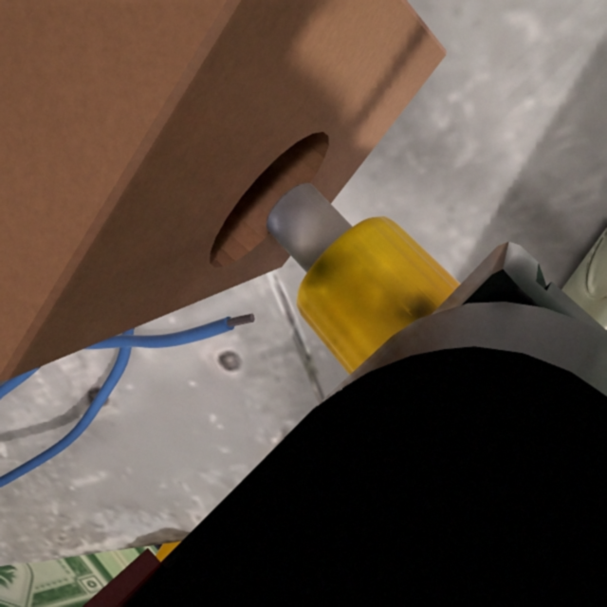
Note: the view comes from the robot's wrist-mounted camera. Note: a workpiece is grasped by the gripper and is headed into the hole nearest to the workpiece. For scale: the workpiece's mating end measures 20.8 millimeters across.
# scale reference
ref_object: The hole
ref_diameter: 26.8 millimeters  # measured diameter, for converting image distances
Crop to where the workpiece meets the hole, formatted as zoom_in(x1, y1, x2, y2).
zoom_in(140, 70, 490, 420)
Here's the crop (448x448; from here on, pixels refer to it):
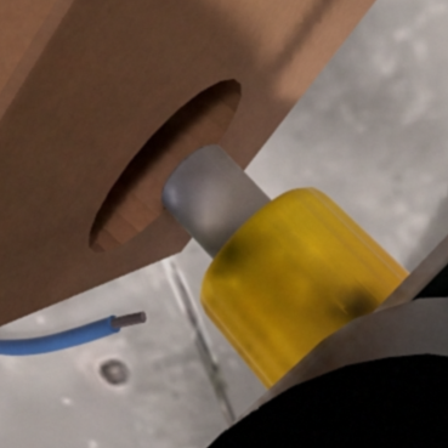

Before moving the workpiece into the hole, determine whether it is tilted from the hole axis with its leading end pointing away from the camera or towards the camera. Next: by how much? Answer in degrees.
8° away

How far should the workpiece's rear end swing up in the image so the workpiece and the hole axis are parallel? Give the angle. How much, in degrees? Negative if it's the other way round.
5

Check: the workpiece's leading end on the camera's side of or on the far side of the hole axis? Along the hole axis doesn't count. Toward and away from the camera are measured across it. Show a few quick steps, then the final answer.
Leading end at (188, 172), hole at (166, 169)
Gap along the axis ≈ 1.5 mm
Pushed straight in, it lands at (179, 164)
Its miss has a component of 6.4 px away from the camera
Scale that way ≈ 2.11 px/mm
Offset = 6.4 / 2.11 = 3.0 mm
Final answer: far side

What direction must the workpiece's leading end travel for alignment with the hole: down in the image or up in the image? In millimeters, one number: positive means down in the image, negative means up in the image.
1.5

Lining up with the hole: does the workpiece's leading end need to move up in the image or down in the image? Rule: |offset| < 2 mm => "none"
none

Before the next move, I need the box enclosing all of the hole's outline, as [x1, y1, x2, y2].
[88, 79, 241, 252]

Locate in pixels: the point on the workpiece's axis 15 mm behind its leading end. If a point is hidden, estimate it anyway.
(268, 257)

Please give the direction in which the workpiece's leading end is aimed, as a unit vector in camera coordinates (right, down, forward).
[-0.65, -0.72, 0.25]
